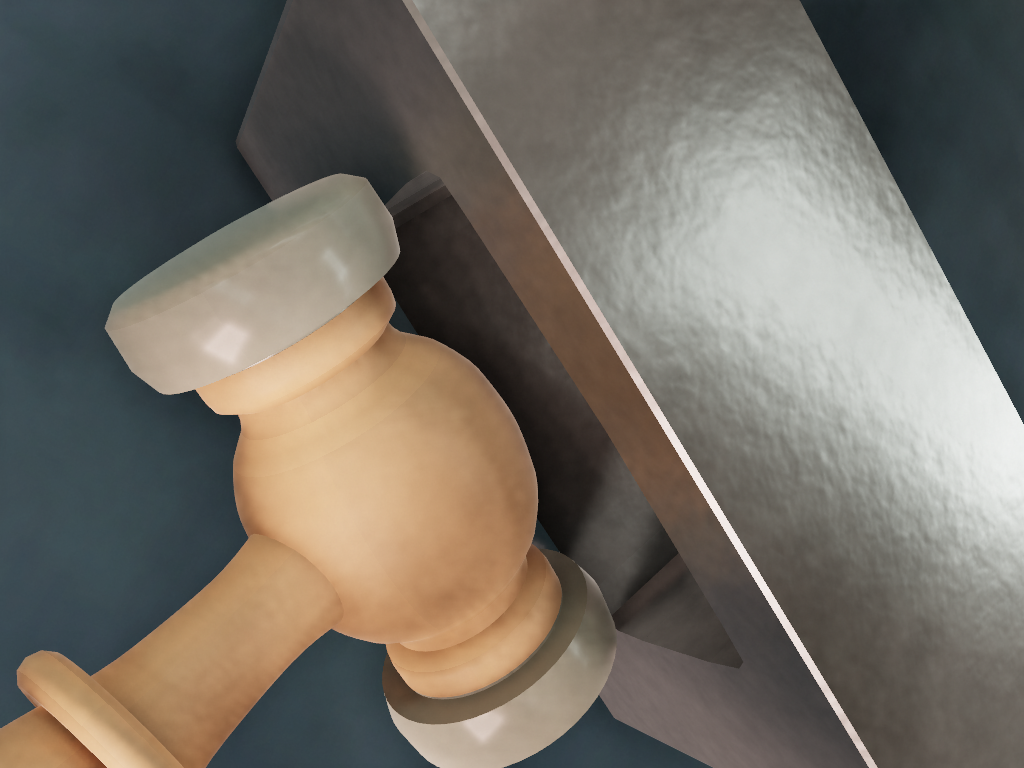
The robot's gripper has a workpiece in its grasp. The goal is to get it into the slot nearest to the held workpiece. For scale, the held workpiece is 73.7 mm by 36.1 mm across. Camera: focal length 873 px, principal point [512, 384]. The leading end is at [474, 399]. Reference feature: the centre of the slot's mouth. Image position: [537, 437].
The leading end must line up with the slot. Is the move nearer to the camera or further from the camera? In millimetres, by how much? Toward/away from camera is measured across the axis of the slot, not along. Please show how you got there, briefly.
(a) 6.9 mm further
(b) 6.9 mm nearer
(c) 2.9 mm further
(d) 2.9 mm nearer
Leading end at [474, 399], slot at [537, 437]
Gap along the axis ≈ 3.0 mm
Pushed straight in, it lands at [490, 387]
Its miss has a component of 7.7 px further from the camera
Scale that way ≈ 2.68 px/mm
Offset = 7.7 / 2.68 = 2.9 mm
=> d

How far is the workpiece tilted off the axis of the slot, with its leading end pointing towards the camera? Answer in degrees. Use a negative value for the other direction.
-12

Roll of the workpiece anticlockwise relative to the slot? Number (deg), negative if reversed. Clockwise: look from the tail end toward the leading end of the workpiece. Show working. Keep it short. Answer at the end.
Across its leading end, its midline runs from [349, 179] to [574, 576]
Matched to the slot, that would run from [319, 198] to [612, 579]
So it's rolled about 14° clockwise
=> -14
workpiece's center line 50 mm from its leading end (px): [193, 677]
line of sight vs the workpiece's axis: 58 degrees
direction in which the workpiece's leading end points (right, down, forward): [0.58, -0.58, 0.57]
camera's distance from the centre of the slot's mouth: 12.0 cm
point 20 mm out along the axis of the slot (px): [424, 525]
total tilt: 14 degrees
